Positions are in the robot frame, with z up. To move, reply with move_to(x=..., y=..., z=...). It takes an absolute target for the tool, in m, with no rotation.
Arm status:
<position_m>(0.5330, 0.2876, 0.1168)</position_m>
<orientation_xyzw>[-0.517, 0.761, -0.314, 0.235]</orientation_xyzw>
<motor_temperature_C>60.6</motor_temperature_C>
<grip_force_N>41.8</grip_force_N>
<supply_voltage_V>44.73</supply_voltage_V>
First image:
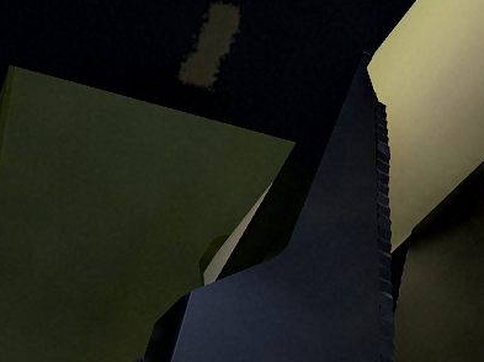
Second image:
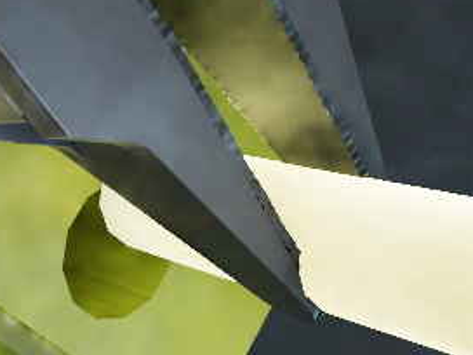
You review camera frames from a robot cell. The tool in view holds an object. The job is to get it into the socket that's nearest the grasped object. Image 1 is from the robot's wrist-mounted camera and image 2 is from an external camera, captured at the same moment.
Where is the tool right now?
(0.5330, 0.2876, 0.1168)
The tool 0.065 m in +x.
move_to(x=0.5980, y=0.2876, z=0.1168)
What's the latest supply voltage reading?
44.73 V
